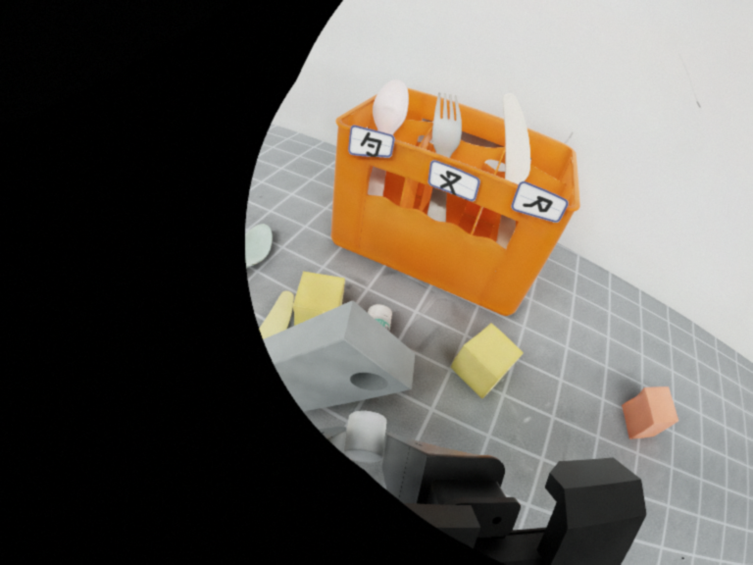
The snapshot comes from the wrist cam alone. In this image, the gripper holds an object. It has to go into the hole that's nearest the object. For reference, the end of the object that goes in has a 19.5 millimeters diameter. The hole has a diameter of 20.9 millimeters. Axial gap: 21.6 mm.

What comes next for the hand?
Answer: Swing the object's back end 4° away from the camera, pivoting on its leading end. Shift the object 3 mm left. Then push it straight in.

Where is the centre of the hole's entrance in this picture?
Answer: (368, 381)

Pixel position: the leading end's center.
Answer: (367, 418)

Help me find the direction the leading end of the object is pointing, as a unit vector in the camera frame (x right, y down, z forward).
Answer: [0.11, -0.69, 0.72]

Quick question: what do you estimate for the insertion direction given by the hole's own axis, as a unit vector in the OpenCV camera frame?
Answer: [0.14, -0.73, 0.67]

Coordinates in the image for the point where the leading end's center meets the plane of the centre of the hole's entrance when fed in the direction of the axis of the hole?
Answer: (373, 382)

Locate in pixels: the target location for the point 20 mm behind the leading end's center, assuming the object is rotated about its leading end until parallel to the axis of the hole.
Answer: (361, 454)

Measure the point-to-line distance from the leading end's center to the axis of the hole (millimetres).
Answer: 3 mm
